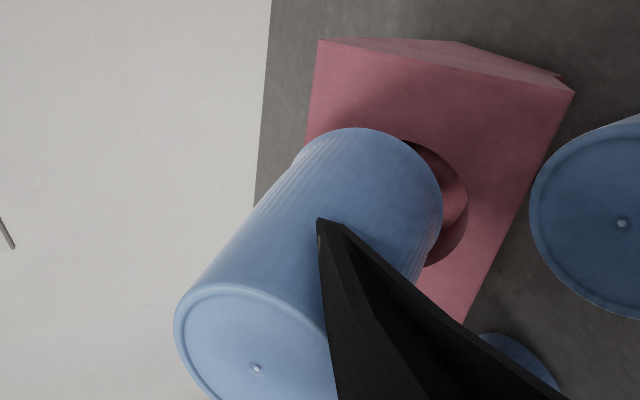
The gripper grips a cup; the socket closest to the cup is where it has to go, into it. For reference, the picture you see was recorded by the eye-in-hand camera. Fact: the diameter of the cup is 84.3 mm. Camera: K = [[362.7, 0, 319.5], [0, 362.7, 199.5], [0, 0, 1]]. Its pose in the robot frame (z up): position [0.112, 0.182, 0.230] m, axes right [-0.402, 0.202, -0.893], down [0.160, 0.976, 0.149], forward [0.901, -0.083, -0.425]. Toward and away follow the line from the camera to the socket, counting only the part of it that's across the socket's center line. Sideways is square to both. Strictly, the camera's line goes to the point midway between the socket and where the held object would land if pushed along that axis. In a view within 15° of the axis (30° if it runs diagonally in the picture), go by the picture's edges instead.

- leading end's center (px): (359, 206)
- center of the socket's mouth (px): (390, 209)
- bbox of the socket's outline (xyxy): [323, 138, 468, 270]
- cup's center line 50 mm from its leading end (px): (327, 257)
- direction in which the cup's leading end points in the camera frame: [0.35, -0.40, 0.85]
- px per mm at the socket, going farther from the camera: 1.5
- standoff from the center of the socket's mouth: 28 mm
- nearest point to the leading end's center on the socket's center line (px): (380, 232)
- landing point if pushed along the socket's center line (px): (372, 186)

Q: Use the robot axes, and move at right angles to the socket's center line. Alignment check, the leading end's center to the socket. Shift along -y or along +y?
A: +y

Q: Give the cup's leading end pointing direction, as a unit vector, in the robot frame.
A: [0.56, -0.39, -0.73]

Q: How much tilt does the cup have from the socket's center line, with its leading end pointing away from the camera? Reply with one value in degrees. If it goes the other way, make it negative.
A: +1

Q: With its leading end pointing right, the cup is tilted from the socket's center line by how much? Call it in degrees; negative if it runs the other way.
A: 0

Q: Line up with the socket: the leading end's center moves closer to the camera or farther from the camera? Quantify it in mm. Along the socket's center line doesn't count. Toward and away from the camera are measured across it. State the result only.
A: farther, 8 mm

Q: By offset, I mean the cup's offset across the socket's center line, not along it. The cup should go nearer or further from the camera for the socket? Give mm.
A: Further, 8 mm.

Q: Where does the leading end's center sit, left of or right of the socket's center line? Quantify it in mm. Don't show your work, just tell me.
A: left, 16 mm

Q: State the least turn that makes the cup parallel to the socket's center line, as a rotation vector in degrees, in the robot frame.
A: [0, 1, 0]
